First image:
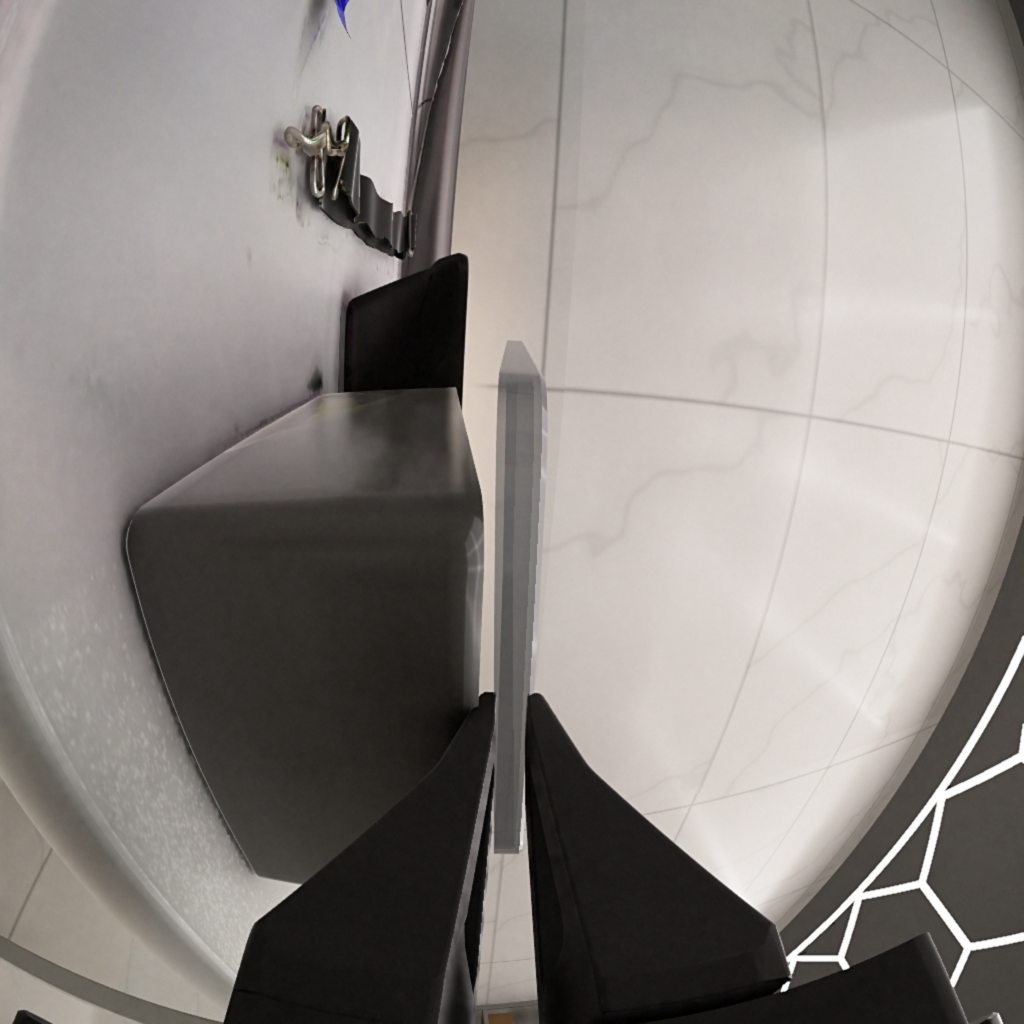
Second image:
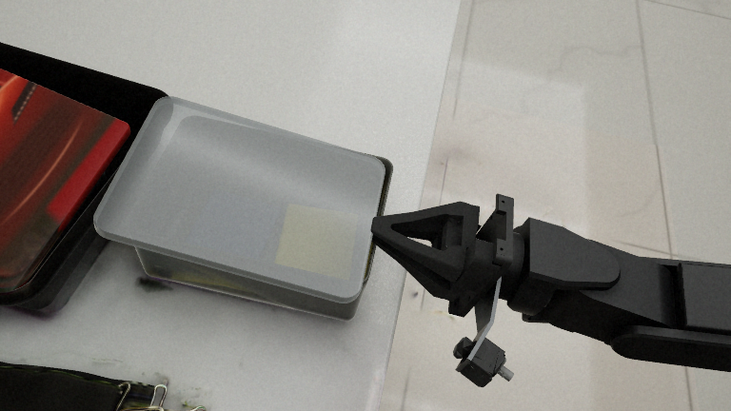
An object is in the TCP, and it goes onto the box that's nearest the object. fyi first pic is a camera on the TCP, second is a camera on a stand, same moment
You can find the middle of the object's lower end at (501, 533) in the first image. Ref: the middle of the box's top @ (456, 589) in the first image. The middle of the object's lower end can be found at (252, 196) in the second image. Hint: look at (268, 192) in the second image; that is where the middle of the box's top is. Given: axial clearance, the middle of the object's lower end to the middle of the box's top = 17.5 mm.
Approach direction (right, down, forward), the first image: [-0.99, -0.01, -0.15]

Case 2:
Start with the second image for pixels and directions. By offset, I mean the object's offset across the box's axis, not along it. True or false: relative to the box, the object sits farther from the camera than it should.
False

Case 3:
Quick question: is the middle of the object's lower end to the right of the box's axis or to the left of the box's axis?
Left

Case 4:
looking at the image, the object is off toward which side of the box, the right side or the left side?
the left side
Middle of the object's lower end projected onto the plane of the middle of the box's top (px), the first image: (457, 533)
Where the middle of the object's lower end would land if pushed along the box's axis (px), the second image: (252, 209)
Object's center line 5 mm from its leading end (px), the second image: (252, 192)
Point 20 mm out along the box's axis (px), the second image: (268, 176)

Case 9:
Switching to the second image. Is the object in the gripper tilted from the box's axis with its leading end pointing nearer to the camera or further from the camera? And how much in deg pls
Further, 5°
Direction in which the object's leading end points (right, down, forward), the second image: [-0.24, 0.55, 0.80]

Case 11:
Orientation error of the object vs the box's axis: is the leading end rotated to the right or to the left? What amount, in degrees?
Left, 7°

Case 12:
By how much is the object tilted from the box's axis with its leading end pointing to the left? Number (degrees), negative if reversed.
7

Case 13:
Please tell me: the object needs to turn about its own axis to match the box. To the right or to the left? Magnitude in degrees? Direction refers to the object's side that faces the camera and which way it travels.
Left, 1°
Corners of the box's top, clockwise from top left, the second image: (185, 112), (395, 159), (367, 287), (119, 230)

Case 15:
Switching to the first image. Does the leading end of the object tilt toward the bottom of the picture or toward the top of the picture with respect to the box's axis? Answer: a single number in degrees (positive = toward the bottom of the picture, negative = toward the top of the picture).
-1
